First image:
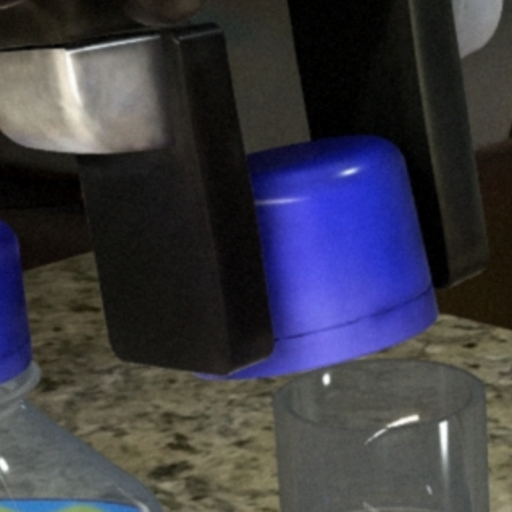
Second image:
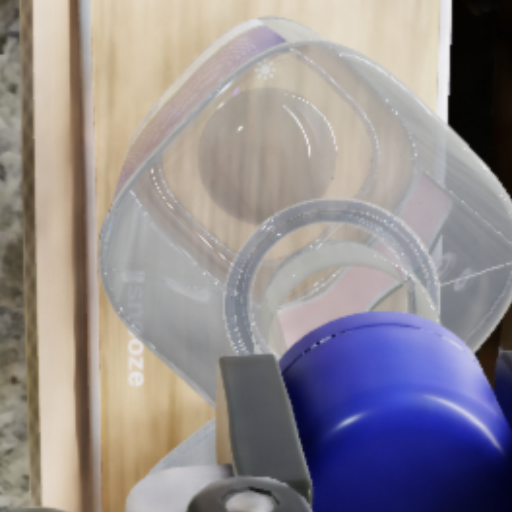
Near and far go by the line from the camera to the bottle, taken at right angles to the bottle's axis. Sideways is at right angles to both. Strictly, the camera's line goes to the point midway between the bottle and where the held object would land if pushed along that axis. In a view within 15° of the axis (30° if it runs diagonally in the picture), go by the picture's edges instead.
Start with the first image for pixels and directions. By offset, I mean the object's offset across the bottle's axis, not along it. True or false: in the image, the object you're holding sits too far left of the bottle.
True
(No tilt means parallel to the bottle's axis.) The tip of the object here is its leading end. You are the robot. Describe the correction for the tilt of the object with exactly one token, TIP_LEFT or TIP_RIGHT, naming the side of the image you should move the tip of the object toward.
TIP_LEFT
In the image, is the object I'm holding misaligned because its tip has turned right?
Yes
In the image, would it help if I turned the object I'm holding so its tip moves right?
No
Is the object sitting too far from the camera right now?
Yes
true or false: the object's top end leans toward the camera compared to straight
false
